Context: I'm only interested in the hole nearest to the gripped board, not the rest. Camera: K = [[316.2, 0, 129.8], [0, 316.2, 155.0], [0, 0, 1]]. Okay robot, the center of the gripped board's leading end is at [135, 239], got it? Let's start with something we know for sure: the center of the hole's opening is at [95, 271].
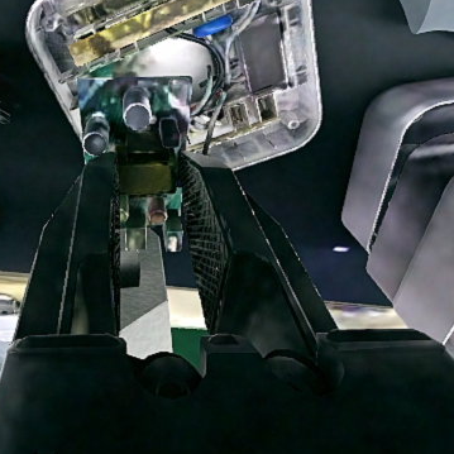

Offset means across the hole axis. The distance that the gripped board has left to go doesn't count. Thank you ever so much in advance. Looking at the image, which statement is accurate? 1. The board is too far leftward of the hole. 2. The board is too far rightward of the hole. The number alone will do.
2

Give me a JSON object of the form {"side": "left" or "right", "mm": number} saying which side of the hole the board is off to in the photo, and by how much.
{"side": "right", "mm": 18}

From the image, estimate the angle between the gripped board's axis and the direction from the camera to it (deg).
43°

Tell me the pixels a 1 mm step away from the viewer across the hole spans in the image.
1.9

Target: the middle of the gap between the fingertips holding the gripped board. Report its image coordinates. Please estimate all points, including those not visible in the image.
[143, 156]

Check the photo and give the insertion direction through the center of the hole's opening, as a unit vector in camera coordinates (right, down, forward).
[0.11, 0.85, 0.51]

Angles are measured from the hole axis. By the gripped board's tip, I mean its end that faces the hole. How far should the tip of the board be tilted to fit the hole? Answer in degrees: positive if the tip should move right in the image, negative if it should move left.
+6°

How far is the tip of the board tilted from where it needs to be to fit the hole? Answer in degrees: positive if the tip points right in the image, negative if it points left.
-6°

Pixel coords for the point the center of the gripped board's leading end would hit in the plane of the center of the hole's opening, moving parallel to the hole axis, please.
[139, 267]

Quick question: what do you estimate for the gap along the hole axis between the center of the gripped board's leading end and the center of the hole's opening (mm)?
16 mm

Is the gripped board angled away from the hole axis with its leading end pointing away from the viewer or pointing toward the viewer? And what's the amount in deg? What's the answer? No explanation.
away, 2°

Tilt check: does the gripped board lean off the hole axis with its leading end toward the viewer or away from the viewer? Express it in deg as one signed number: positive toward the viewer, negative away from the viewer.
-2
